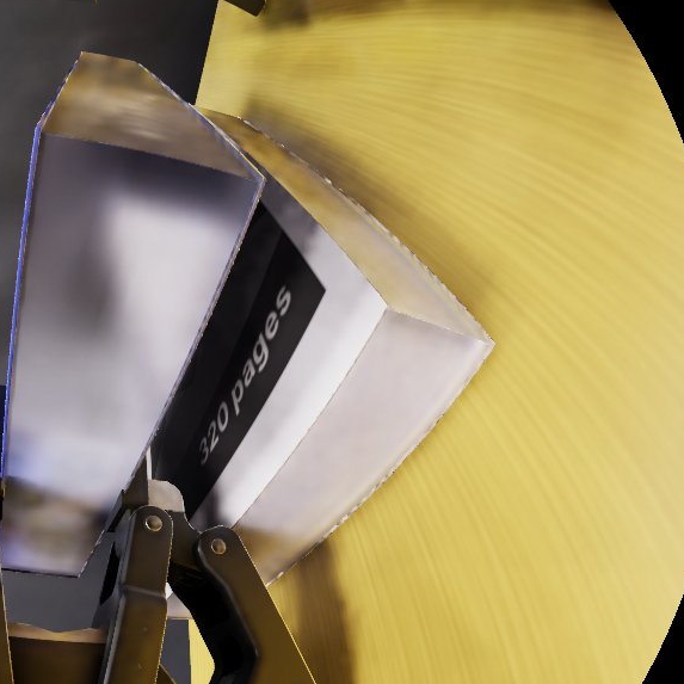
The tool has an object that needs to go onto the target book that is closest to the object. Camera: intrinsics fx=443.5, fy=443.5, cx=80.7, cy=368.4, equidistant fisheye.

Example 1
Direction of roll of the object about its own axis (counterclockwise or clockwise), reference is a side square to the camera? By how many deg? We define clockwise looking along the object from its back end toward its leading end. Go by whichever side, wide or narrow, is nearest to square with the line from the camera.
Clockwise, 28°
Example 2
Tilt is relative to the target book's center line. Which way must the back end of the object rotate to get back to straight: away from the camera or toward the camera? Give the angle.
Away from the camera, 3°
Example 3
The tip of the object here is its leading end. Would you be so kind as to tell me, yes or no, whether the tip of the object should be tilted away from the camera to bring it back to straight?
No
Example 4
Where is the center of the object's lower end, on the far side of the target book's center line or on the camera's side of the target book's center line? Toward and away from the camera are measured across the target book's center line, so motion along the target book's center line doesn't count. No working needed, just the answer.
Camera's side
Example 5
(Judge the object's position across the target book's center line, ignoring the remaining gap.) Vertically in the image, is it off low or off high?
High
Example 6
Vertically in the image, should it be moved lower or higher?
Lower
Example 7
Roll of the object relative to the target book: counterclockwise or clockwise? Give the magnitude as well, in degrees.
Clockwise, 2°
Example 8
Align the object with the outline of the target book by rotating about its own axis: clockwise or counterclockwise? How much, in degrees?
Counterclockwise, 2°
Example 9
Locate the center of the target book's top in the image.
[183, 297]
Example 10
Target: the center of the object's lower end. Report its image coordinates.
[117, 253]
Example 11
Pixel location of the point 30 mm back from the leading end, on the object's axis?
[54, 242]
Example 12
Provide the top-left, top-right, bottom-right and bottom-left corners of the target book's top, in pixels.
[188, 101], [389, 304], [147, 618], [138, 297]
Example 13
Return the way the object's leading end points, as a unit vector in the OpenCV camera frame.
[0.98, 0.14, 0.10]
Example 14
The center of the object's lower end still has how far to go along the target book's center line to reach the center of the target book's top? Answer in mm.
37.4 mm
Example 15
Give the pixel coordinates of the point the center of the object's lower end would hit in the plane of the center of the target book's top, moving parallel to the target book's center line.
[194, 268]
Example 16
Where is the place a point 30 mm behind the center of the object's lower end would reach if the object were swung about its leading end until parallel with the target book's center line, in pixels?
[54, 242]
